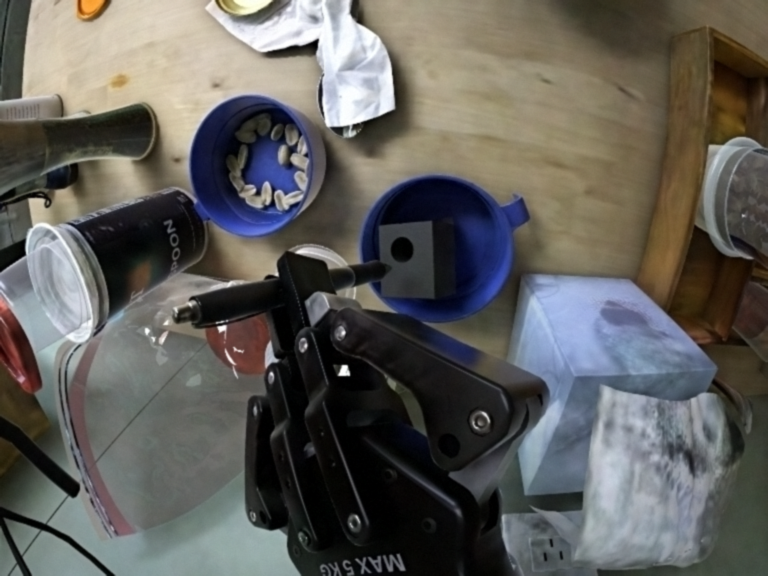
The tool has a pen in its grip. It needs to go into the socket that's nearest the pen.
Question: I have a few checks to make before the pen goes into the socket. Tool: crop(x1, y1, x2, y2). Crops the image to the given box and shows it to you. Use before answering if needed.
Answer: crop(330, 190, 450, 310)
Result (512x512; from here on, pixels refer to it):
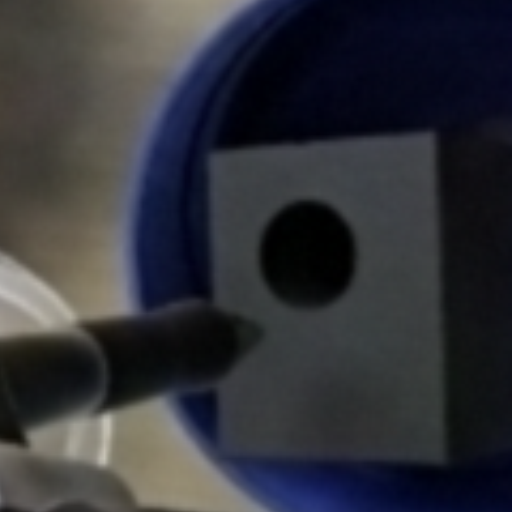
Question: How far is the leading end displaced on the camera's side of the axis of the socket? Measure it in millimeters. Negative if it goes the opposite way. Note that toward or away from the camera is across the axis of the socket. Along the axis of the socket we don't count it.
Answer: 1.6
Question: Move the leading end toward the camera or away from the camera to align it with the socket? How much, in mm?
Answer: 1.6 mm away
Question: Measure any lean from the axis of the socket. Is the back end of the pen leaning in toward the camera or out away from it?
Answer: toward
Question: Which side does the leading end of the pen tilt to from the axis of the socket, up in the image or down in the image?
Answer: up
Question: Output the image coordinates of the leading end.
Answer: [255, 332]
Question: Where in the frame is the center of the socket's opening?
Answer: [306, 255]
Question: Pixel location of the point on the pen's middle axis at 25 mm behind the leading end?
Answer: [163, 352]
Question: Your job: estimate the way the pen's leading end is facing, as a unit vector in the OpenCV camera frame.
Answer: [0.49, -0.15, 0.86]
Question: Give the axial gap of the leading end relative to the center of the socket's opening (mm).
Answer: 18.2
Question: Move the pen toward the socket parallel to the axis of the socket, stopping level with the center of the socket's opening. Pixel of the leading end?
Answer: [318, 327]
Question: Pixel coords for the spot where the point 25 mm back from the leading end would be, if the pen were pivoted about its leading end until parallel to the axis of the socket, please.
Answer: [153, 341]
